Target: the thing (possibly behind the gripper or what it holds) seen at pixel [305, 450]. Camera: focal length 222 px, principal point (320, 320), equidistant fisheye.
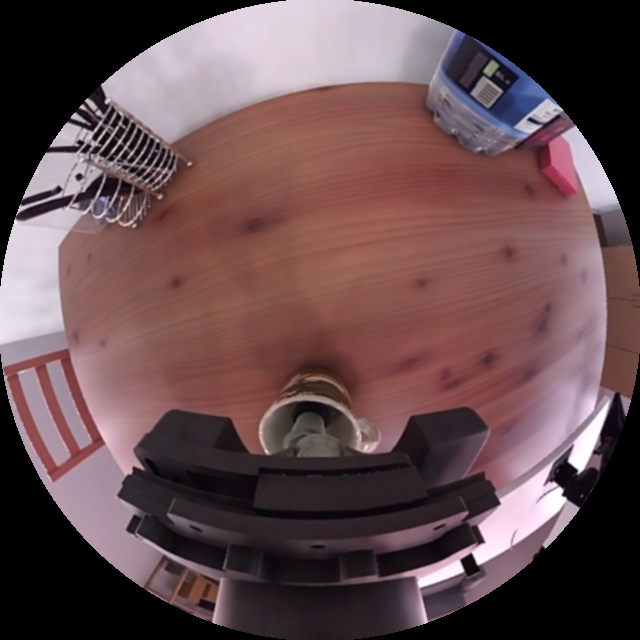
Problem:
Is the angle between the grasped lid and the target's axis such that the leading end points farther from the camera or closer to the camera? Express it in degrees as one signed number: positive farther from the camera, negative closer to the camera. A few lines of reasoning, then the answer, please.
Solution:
Leading end at (319, 455)
10 mm back along its center line: (319, 462)
If it were straight, that would be at (318, 464)
The difference has a component of 1.7 px closer to the camera
At about 1.02 px/mm, that's 1.7 / 1.02 = 1.7 mm
Its back end leans asin(1.7 / 10) = 10° that way, so its leading end points farther from the camera
Final answer: 10

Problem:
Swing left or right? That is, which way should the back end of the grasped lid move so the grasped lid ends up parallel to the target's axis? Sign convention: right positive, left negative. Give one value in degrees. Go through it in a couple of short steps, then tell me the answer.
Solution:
Leading end at (319, 455)
10 mm back along its center line: (319, 462)
If it were straight, that would be at (318, 464)
The difference has a component of 0.7 px right
At about 1.52 px/mm, that's 0.7 / 1.52 = 0.5 mm
Its back end leans asin(0.5 / 10) = 3° that way, so its leading end points left
Final answer: -3

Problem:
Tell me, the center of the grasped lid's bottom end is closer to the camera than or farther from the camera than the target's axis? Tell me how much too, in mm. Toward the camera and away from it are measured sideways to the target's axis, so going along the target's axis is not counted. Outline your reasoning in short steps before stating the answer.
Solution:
Leading end at (319, 455), target at (305, 450)
Gap along the axis ≈ 7.9 mm
Pushed straight on, it lands at (319, 448)
Its miss has a component of 3.7 px closer to the camera
Scale that way ≈ 0.98 px/mm
Offset = 3.7 / 0.98 = 3.8 mm
Final answer: 3.8 mm closer

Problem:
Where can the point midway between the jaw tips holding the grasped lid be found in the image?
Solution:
(317, 451)

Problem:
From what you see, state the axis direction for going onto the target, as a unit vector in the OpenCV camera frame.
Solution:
[0.05, -0.12, 0.99]
